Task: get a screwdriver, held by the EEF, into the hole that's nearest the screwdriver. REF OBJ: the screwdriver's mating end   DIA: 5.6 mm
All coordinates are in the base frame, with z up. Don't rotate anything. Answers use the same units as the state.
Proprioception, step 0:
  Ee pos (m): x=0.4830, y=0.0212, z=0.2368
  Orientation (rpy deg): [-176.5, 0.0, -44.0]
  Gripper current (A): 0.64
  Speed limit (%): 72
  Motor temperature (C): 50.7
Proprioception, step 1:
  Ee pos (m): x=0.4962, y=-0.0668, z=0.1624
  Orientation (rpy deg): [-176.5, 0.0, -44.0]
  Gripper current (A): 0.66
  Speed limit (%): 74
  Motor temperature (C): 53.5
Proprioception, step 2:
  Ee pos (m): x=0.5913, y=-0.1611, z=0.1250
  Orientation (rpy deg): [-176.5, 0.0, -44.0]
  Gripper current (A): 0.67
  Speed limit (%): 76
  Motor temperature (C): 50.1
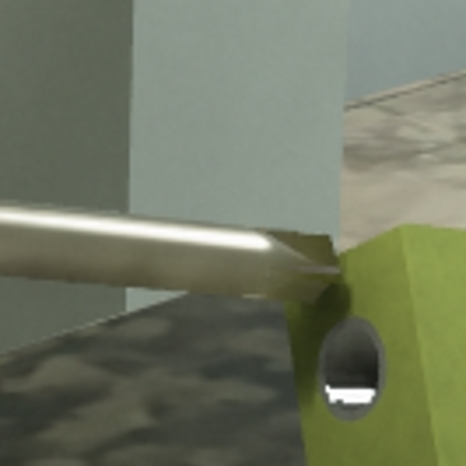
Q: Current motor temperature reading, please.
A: 50.1 C
